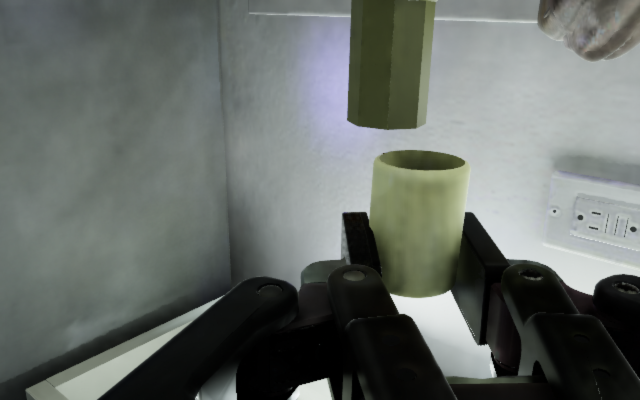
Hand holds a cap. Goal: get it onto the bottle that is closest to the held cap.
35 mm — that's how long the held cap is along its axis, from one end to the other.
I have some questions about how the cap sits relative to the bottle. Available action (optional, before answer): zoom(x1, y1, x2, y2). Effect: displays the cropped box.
zoom(290, 80, 540, 330)
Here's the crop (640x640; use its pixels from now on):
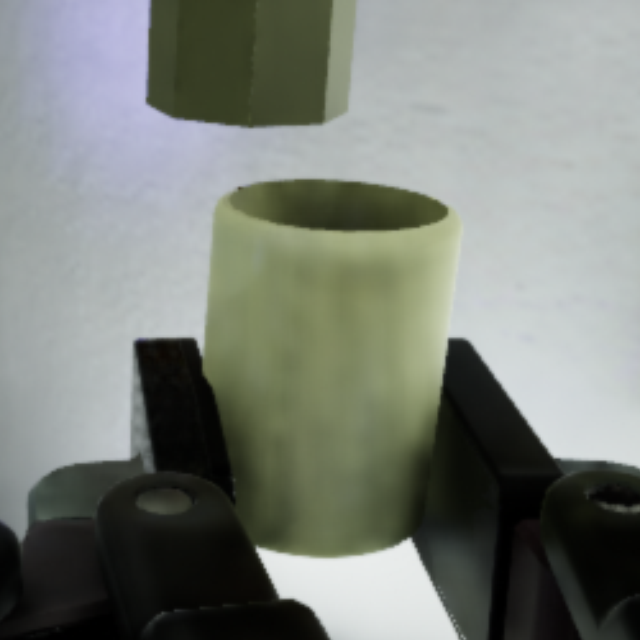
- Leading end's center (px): [337, 203]
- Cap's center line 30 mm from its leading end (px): [317, 473]
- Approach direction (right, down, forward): [0.02, -0.95, -0.32]
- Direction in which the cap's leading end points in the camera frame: [0.02, -0.95, -0.31]
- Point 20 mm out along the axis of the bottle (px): [235, 290]
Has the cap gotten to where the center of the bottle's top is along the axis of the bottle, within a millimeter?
No
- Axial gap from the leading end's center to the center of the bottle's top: 8.2 mm
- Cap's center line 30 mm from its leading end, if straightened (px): [315, 473]
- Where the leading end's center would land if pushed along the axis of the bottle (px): [343, 123]
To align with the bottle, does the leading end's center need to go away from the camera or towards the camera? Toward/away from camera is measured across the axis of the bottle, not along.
Away
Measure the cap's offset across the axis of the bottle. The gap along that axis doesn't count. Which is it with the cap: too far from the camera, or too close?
Too close to the camera, 5.5 mm.
